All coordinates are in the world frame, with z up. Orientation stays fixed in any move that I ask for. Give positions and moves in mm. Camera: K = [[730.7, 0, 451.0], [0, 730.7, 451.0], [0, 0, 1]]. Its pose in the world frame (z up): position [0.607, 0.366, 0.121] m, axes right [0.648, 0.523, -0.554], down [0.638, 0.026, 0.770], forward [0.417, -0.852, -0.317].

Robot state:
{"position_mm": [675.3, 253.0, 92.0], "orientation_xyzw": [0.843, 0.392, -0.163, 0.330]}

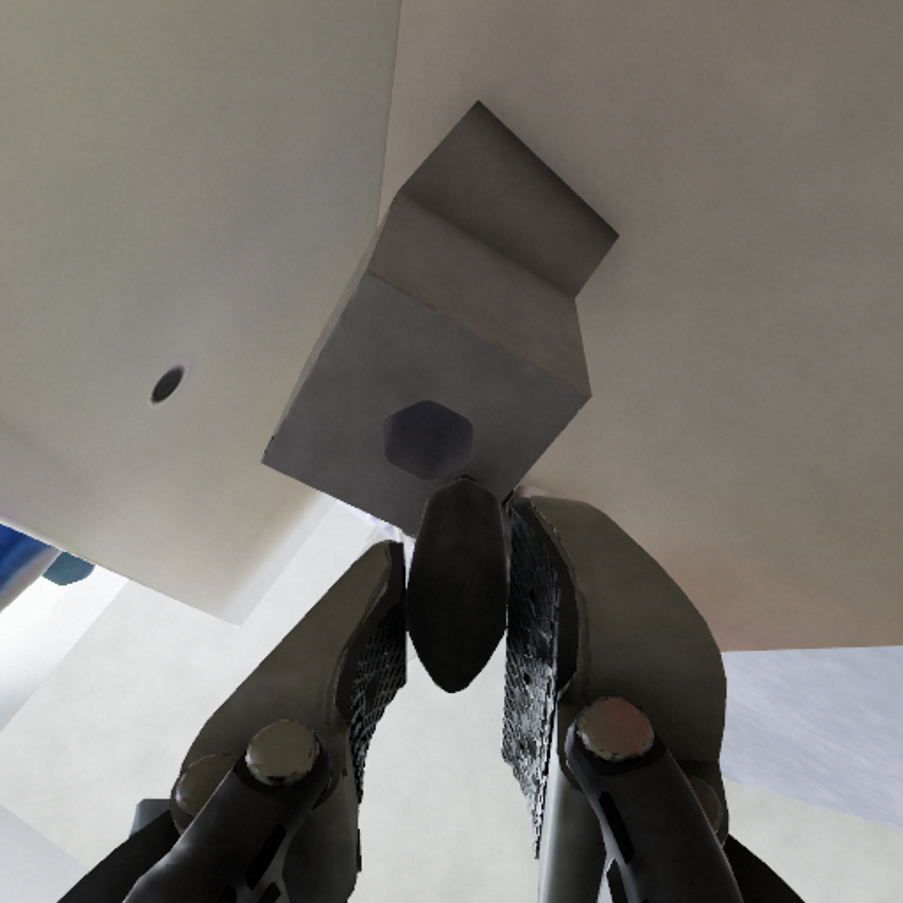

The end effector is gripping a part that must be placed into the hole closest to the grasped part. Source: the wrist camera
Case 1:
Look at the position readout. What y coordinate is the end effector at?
253.0 mm
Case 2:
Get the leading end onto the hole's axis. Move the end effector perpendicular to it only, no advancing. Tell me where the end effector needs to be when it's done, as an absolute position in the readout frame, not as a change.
[662.7, 252.9, 92.1]
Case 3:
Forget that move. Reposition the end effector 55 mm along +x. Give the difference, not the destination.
[55.0, 0.0, 0.0]
